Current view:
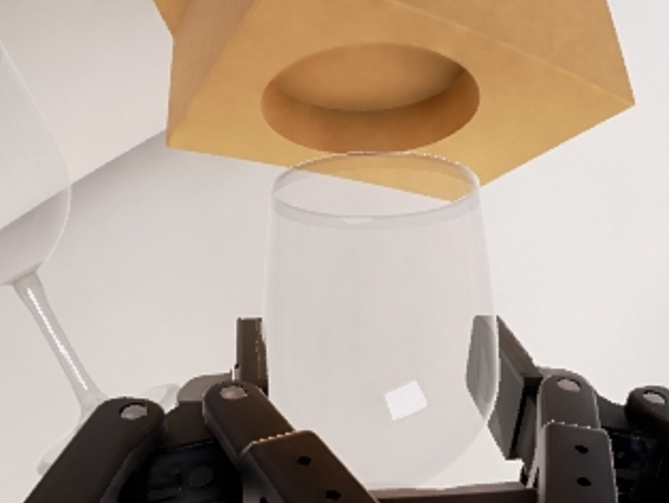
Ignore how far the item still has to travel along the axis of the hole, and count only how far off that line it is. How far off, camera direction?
5.8 mm too far from the camera.

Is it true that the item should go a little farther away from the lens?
No

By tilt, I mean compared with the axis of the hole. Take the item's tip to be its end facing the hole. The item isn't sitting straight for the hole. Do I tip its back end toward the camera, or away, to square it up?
Toward
